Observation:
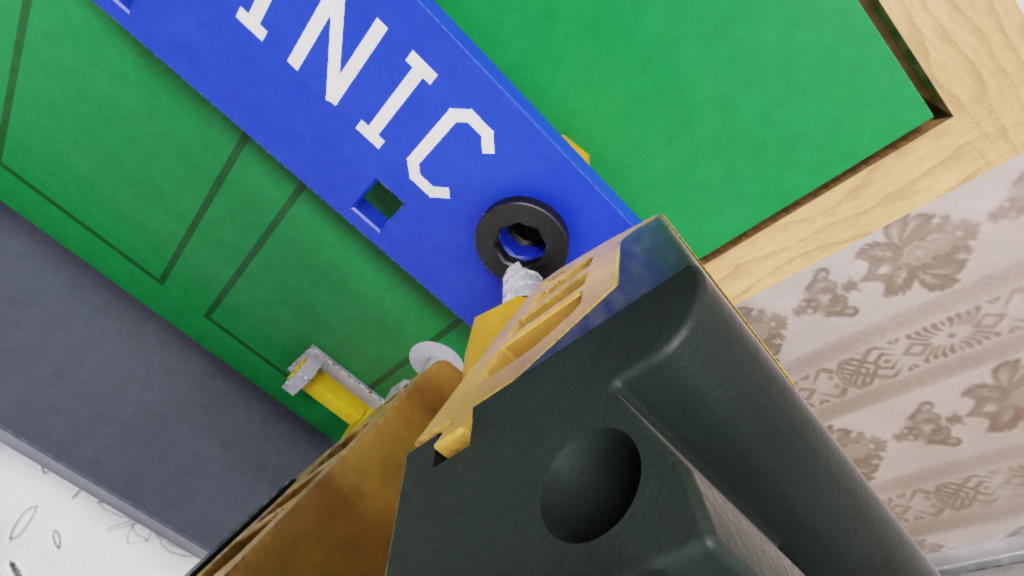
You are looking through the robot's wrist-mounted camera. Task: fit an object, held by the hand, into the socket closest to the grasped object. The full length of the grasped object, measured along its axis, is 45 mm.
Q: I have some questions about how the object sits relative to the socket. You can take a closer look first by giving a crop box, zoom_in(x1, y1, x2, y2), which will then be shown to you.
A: zoom_in(440, 200, 590, 350)
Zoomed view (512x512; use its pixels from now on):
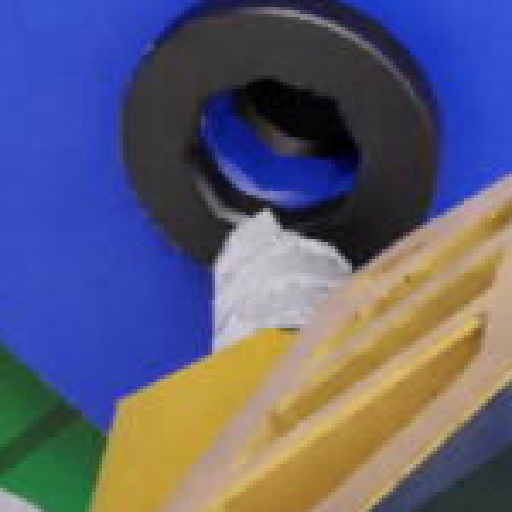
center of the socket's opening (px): (274, 158)
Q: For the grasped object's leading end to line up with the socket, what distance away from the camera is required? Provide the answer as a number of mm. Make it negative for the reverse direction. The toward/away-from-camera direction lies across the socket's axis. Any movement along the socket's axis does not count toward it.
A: -6.9
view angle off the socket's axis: 33 degrees
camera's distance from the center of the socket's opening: 12.9 cm
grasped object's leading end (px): (281, 264)
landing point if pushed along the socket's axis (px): (287, 247)
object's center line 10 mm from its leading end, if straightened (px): (250, 342)
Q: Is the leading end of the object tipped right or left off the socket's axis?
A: left
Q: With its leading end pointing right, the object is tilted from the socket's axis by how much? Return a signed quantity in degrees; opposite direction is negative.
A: -12
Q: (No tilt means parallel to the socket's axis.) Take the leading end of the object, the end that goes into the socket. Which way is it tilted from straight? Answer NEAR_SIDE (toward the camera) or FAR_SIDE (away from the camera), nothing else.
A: FAR_SIDE
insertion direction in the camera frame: [0.23, -0.57, 0.79]
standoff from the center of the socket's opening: 2.3 mm
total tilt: 15 degrees
